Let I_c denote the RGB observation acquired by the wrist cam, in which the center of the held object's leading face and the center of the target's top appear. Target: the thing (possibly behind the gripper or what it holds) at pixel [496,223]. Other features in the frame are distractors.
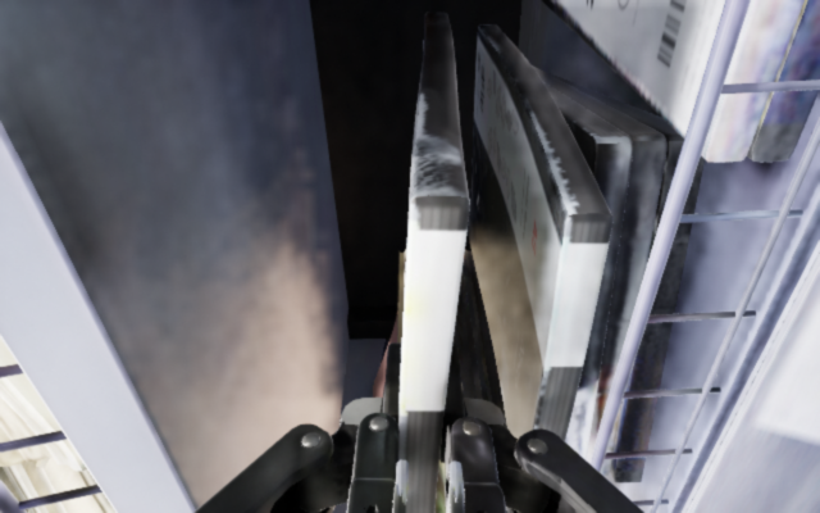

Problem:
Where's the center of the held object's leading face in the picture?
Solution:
(444, 235)
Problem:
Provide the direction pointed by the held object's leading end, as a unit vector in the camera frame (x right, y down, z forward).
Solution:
[1.00, 0.05, -0.02]
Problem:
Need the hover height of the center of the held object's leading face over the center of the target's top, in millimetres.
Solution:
27.0
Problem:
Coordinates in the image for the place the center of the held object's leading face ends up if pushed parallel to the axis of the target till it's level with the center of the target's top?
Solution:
(505, 233)
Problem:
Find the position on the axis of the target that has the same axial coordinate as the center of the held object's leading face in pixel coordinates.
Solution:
(441, 224)
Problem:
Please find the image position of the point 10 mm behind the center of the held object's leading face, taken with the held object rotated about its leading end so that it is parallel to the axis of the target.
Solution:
(422, 235)
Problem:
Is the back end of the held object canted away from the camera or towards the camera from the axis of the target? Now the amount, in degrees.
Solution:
1° away
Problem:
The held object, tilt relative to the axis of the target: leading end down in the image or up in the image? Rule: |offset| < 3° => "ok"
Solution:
Down
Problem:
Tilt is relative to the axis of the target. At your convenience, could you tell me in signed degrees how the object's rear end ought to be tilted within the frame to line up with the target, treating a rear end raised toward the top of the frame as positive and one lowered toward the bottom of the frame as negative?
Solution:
-5°
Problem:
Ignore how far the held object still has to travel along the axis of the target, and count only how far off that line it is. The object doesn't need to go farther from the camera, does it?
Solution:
Yes, it does.
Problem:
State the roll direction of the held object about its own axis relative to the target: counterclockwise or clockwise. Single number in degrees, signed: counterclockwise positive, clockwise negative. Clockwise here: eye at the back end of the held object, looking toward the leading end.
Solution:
0
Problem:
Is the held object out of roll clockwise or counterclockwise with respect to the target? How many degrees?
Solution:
0°
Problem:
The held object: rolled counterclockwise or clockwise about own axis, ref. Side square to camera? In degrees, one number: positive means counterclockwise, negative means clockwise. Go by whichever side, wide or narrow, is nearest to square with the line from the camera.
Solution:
-32
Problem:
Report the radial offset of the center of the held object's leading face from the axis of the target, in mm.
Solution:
26.1
